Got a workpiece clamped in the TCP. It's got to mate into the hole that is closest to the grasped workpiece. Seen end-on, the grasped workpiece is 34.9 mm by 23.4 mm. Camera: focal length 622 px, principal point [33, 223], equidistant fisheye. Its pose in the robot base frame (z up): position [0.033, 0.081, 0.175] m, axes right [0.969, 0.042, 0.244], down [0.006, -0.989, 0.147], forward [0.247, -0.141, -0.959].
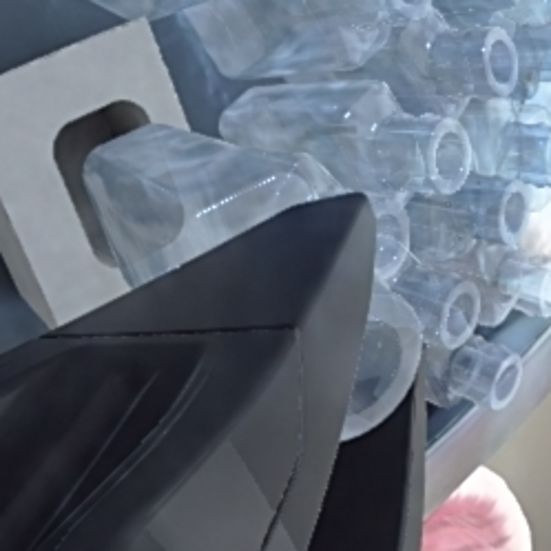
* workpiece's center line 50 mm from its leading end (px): [243, 278]

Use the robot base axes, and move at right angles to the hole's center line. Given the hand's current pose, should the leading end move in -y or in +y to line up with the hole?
+y

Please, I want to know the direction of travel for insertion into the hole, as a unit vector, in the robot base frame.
[0.00, 0.00, -1.00]
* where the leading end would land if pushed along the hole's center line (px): [138, 202]
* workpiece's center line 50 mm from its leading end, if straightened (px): [284, 245]
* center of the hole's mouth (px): [121, 185]
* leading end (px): [147, 205]

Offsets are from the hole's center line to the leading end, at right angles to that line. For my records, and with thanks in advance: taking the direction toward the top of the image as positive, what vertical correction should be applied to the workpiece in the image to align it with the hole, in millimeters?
+2.9 mm

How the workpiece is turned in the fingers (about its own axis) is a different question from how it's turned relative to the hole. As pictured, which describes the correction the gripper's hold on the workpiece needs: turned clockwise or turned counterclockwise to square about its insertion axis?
It needs to be turned counterclockwise.

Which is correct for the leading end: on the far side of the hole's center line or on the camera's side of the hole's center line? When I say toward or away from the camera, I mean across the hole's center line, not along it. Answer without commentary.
far side

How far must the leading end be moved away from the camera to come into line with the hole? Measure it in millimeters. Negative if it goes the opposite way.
-5.1

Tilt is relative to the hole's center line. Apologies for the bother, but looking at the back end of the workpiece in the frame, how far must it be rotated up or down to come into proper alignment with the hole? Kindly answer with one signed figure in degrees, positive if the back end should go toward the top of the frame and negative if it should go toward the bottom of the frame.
+7°

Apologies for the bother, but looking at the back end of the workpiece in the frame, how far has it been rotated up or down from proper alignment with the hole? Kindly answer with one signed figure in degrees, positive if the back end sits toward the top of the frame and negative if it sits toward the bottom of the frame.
-7°

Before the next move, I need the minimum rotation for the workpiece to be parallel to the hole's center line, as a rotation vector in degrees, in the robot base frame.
[-6, 8, 0]

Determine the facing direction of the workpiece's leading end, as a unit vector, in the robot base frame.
[0.13, 0.10, -0.99]

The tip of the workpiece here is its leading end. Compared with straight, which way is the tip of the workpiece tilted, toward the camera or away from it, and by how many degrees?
Away from the camera, 6°
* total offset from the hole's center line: 5.9 mm
